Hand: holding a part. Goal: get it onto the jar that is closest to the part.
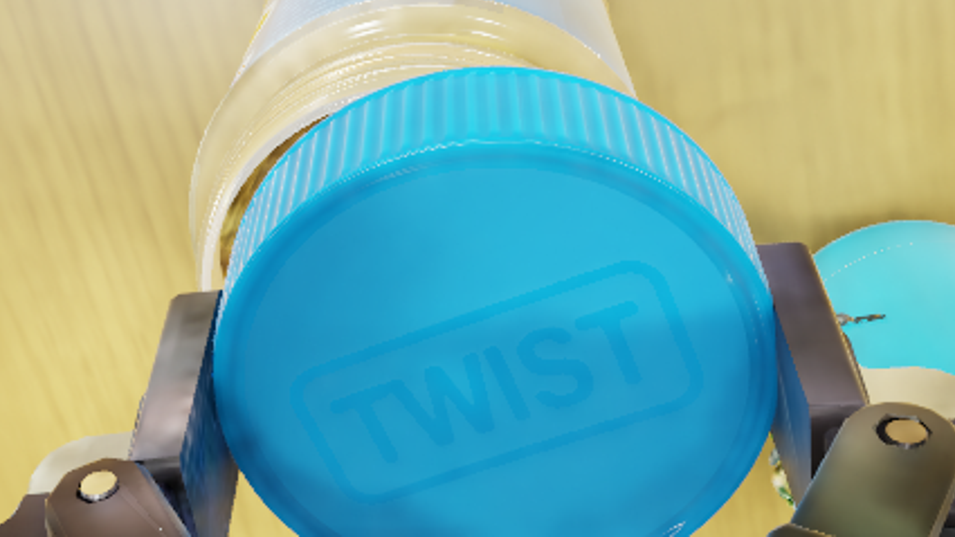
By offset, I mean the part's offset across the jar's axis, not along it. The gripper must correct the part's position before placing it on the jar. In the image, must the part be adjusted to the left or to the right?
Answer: To the left
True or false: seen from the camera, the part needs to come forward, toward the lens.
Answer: False
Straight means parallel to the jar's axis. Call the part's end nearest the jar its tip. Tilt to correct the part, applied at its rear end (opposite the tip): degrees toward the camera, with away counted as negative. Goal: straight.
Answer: 4.9°
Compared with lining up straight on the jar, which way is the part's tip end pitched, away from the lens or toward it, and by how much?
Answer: Toward the lens, 4.9°
